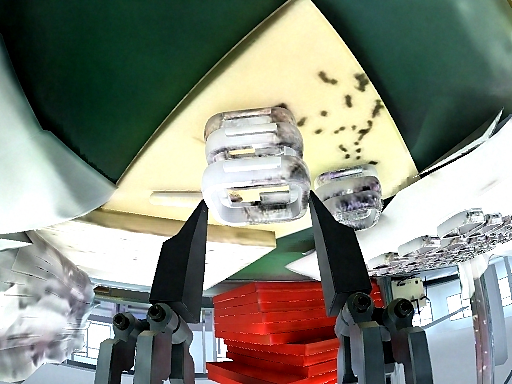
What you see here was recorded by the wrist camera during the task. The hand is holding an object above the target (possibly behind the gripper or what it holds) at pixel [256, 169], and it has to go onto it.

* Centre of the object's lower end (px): (257, 185)
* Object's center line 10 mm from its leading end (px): (257, 202)
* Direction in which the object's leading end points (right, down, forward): [-0.03, -0.84, 0.54]
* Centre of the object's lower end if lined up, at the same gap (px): (257, 186)
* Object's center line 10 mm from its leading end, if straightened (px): (258, 203)
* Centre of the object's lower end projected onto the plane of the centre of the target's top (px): (256, 168)
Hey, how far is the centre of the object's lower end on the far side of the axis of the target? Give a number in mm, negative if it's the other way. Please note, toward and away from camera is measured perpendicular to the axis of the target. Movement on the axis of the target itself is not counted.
-0.9
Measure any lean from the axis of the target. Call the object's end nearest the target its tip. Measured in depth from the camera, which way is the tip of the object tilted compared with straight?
Away from the camera
